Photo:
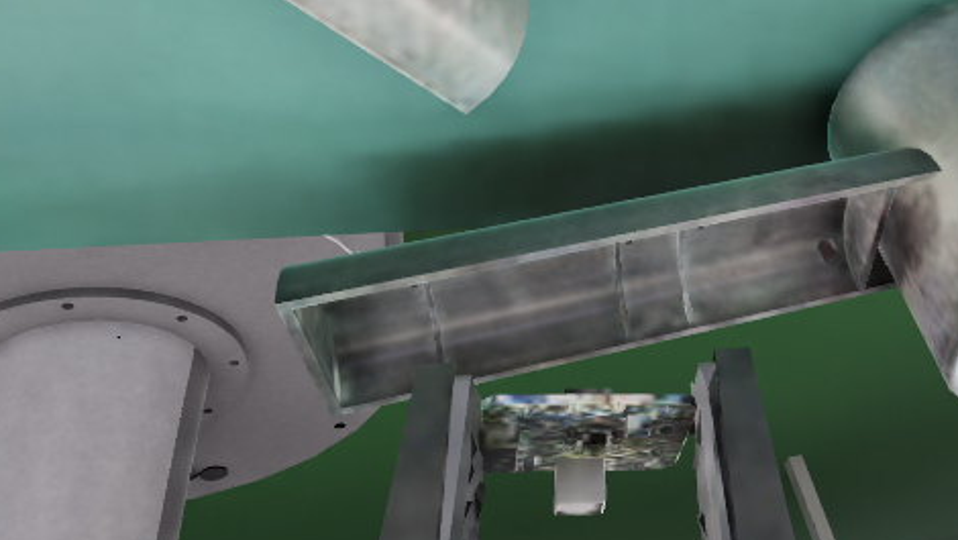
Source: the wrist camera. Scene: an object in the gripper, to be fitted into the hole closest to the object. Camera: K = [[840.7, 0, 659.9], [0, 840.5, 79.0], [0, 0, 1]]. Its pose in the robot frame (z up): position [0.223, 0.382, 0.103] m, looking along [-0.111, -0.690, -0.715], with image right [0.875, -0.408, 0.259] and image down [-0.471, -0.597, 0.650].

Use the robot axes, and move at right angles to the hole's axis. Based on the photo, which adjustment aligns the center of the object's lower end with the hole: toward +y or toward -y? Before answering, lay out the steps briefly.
Move to the right ≈ 7.1 mm, along [0.94, -0.35, 0.00]
Move away from the viewer ≈ 8.0 mm, along [-0.35, -0.94, 0.00]
y: 7.1 × -0.35 + 8.0 × -0.94 = -10.0 mm
So: -y
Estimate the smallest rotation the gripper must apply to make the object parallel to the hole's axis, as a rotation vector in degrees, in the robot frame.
[2, 11, 0]
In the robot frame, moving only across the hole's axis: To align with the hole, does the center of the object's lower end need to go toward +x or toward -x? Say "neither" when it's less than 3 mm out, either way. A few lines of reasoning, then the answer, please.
Move to the right ≈ 7.1 mm, along [0.94, -0.35, 0.00]
Move away from the viewer ≈ 8.0 mm, along [-0.35, -0.94, 0.00]
x: 7.1 × 0.94 + 8.0 × -0.35 = 3.9 mm
So: +x
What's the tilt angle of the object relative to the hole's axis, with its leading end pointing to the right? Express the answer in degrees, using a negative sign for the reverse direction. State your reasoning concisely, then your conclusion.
Leading end at [587, 398]
10 mm back along its center line: [587, 477]
If it were straight, that would be at [603, 473]
The difference has a component of 16.1 px to the left
At about 8.29 px/mm, that's 16.1 / 8.29 = 1.9 mm
Its tail end leans asin(1.9 / 10) = 11° that way, so its leading end points to the right
So: 11
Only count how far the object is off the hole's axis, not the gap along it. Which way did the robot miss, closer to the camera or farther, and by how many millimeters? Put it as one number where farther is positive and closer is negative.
-8.0 mm
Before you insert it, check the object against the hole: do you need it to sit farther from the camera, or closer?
Farther
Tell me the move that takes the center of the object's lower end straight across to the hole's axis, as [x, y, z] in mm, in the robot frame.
[3.8, -10.0, 0.0]
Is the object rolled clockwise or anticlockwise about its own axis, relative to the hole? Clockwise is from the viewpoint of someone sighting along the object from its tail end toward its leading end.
clockwise
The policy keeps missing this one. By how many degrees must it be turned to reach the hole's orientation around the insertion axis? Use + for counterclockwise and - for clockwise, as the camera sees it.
7°
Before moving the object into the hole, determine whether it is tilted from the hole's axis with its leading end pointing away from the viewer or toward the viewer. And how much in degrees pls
3° toward
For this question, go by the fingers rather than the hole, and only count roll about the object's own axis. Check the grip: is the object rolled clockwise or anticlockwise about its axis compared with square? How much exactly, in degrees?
7° clockwise
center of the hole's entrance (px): [615, 298]
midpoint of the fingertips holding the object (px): [588, 393]
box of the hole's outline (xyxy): [290, 187, 891, 409]
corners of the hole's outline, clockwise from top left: [290, 309], [891, 187], [859, 290], [340, 409]
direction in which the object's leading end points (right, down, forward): [-0.07, -0.71, 0.70]
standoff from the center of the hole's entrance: 18.6 mm
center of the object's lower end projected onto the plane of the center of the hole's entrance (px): [562, 281]
